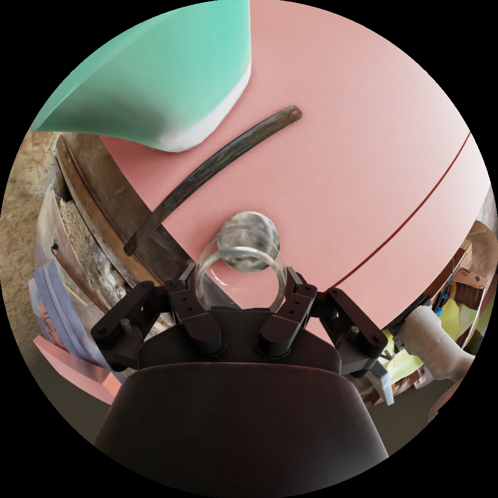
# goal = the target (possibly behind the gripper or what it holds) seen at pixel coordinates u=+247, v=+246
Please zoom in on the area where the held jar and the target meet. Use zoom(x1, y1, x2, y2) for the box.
zoom(180, 200, 300, 320)
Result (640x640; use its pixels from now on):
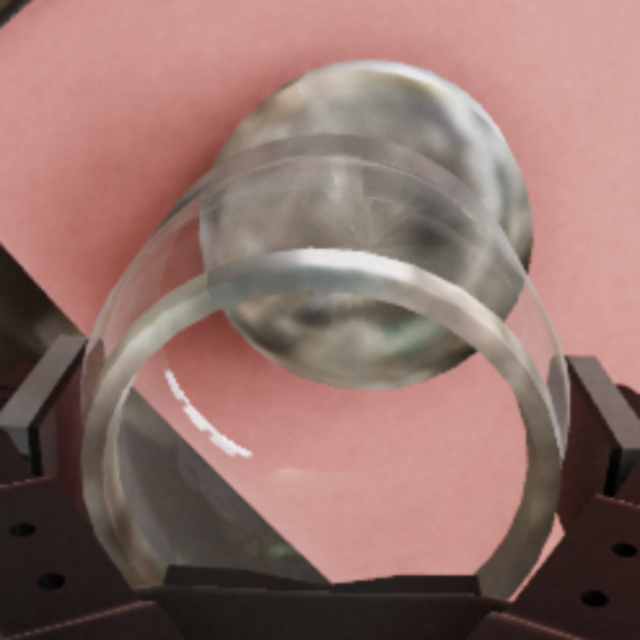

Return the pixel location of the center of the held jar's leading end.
(330, 322)

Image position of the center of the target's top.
(362, 246)

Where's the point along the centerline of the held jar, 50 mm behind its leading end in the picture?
(322, 450)

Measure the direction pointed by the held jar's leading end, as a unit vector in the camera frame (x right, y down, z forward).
[-0.01, -0.31, 0.95]

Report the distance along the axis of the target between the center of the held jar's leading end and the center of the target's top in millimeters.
10.2 mm

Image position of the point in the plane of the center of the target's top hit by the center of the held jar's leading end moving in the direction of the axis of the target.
(334, 303)

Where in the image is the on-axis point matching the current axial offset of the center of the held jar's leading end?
(358, 262)

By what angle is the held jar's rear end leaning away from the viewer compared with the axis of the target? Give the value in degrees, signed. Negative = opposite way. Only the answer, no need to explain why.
-1

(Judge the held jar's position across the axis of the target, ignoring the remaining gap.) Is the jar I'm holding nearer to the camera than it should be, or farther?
It's farther than it should be.

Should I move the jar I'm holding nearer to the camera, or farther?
I should move it nearer.
